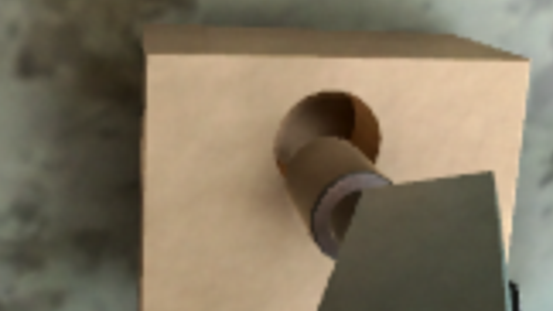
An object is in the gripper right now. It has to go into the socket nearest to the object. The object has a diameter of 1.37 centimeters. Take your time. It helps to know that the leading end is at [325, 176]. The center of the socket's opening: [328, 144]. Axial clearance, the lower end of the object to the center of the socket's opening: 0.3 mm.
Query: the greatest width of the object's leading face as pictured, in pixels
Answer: 85 px
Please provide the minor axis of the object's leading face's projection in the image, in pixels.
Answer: 76 px
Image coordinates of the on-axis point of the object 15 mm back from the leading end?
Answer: [353, 212]
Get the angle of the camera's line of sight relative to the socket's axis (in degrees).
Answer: 24°
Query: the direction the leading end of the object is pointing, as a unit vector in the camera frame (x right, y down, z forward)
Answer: [-0.29, -0.17, 0.94]
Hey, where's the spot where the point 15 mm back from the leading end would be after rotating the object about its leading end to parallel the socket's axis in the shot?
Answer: [352, 213]
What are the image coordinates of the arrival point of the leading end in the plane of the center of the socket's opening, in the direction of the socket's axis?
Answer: [324, 176]
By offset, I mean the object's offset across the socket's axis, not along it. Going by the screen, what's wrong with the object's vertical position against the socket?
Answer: It's low
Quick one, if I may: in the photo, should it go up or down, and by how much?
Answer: Up, 5.4 mm
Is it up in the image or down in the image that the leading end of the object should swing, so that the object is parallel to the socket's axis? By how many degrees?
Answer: 0°
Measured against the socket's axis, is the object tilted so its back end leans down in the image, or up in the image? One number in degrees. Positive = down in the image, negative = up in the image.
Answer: 0
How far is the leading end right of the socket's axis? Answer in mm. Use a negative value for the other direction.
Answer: -0.7
